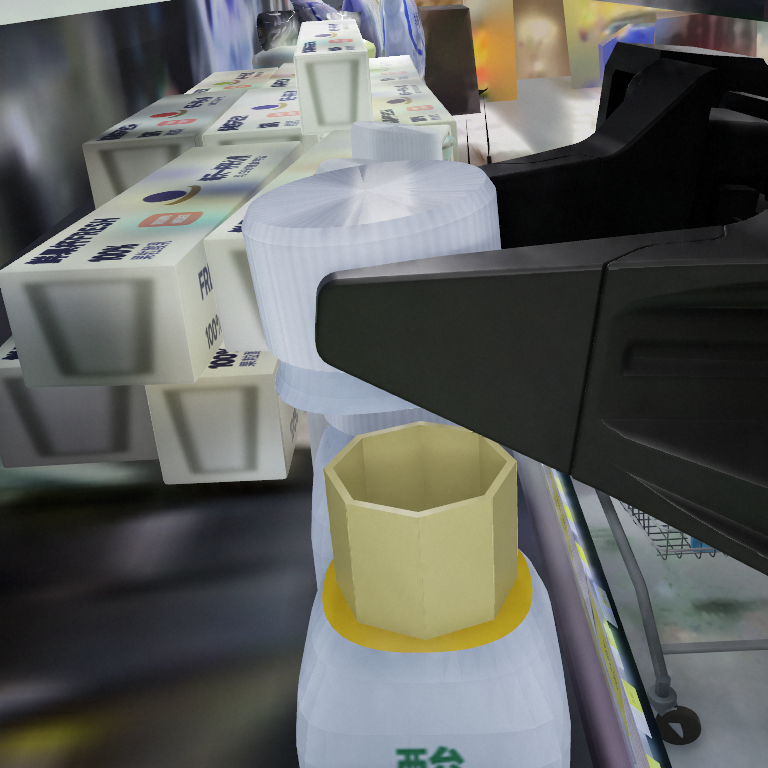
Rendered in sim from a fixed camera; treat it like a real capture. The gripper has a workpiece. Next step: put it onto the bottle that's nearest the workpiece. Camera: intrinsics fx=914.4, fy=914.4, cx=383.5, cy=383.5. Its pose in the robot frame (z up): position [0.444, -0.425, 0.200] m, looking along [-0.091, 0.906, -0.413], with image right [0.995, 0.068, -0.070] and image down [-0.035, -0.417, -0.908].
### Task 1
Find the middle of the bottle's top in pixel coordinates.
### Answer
[419, 464]

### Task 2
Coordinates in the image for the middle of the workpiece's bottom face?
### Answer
[390, 357]

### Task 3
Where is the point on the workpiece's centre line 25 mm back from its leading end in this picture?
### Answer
[367, 200]

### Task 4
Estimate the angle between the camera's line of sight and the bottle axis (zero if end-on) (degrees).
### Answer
60 deg

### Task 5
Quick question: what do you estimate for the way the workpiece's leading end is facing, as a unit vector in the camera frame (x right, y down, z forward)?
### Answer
[0.14, 0.89, 0.43]

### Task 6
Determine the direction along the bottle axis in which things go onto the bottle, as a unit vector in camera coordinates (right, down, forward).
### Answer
[0.07, 0.91, 0.41]

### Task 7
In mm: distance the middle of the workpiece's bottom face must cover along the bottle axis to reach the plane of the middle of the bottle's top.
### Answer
18.8 mm

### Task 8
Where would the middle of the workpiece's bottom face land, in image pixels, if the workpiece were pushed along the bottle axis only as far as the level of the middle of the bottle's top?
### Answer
[398, 463]

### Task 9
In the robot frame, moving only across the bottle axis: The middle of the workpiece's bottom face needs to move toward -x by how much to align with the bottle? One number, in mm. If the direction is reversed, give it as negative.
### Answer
-3.4

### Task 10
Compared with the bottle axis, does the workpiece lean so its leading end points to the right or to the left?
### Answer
Right

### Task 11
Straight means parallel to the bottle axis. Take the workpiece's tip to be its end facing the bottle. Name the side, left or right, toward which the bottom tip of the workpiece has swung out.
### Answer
right

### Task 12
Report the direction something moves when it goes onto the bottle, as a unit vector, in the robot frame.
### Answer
[0.00, 0.00, -1.00]

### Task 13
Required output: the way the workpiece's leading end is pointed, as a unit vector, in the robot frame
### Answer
[0.07, 0.03, -1.00]

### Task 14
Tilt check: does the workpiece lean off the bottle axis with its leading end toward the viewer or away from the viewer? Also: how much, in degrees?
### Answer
Away, 1 deg

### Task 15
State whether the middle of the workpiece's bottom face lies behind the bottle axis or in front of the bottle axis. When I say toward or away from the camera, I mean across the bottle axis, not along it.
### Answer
Behind

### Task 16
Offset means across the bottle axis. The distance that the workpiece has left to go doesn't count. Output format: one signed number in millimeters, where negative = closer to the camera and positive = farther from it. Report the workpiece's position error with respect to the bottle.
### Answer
1.0

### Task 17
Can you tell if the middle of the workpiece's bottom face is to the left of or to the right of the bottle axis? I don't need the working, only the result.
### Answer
Left

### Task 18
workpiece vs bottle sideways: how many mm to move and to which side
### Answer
3.4 mm, right
